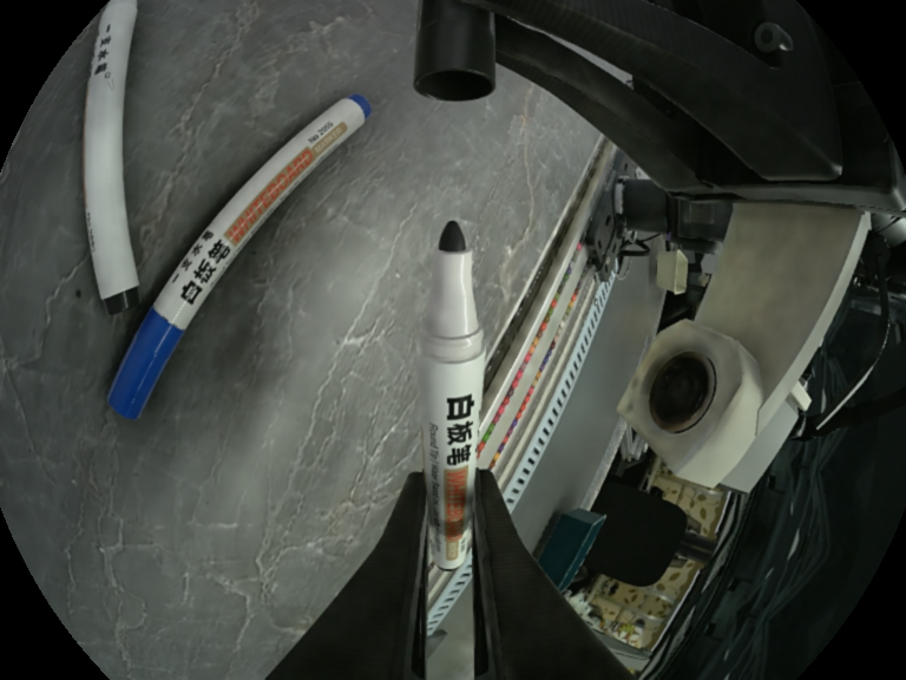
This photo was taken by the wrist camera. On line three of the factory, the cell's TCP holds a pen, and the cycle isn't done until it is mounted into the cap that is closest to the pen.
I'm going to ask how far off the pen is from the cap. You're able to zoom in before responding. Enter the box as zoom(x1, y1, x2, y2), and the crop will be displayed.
zoom(270, 20, 730, 480)
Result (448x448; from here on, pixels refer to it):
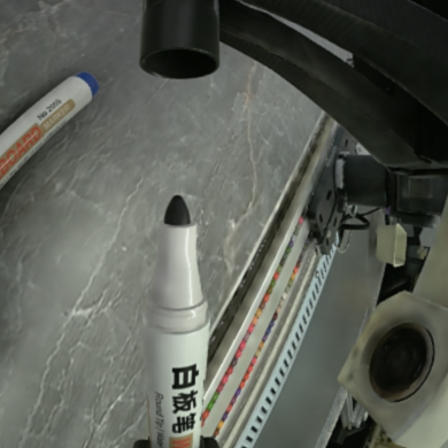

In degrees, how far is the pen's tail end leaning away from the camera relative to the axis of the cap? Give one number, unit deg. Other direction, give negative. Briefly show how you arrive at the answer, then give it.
Leading end at [177, 194]
50 mm back along its center line: [174, 406]
If it were straight, that would be at [174, 437]
The difference has a component of 27.3 px farther from the camera
At about 2.54 px/mm, that's 27.3 / 2.54 = 10.7 mm
Its tail end leans asin(10.7 / 50) = 12° that way, so its leading end points closer to the camera
Final answer: 12

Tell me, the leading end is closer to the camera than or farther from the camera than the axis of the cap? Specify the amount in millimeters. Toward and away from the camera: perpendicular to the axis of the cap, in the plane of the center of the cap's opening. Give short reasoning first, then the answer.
Leading end at [177, 194], cap at [179, 65]
Gap along the axis ≈ 24.3 mm
Pushed straight in, it lands at [179, 65]
Its miss has a component of 0.0 px closer to the camera
Scale that way ≈ 2.25 px/mm
Offset = 0.0 / 2.25 = 0.0 mm
Final answer: 0.0 mm

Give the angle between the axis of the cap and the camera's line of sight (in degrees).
64

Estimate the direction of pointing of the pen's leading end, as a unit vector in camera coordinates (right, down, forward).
[0.01, -0.86, -0.50]
